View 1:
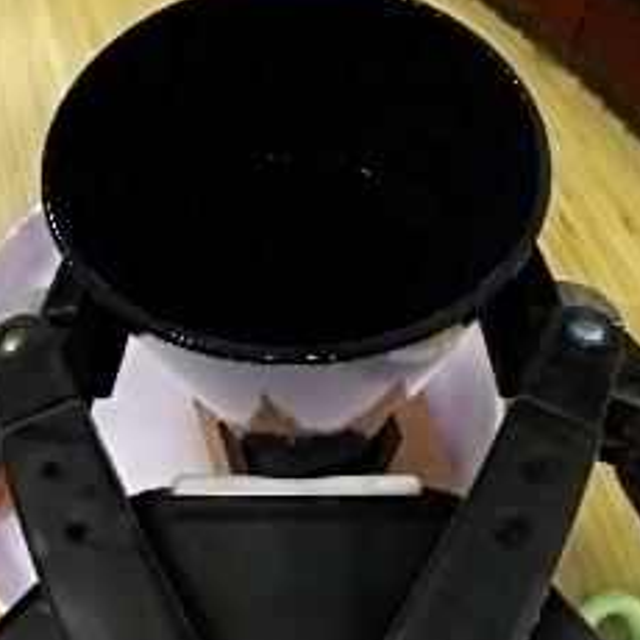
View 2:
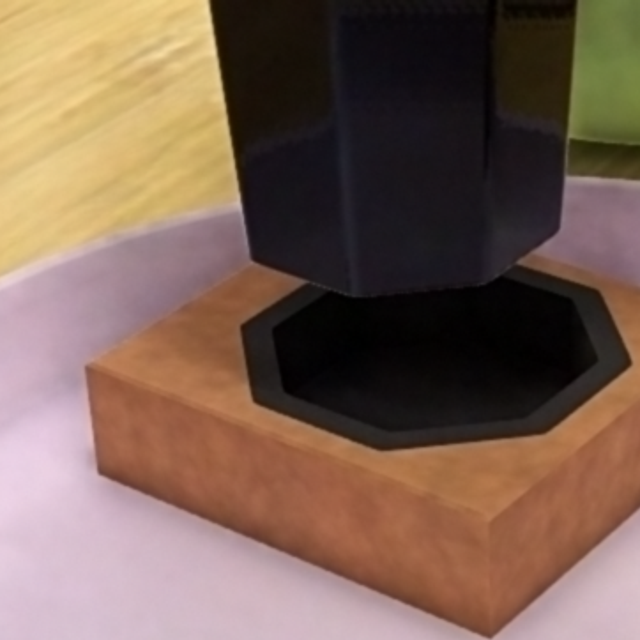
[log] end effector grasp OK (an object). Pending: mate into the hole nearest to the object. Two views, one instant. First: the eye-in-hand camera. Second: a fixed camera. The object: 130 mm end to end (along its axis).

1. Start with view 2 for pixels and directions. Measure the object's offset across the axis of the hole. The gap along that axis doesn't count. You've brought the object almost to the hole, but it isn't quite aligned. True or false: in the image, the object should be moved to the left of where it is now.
False
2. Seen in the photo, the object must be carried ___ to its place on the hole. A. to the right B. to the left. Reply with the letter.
A
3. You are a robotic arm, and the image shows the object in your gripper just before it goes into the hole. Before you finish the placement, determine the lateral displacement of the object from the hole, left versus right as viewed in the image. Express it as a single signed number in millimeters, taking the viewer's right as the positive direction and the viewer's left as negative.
-5.1 mm
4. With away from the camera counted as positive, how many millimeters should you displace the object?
4.5 mm
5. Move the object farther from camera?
Yes
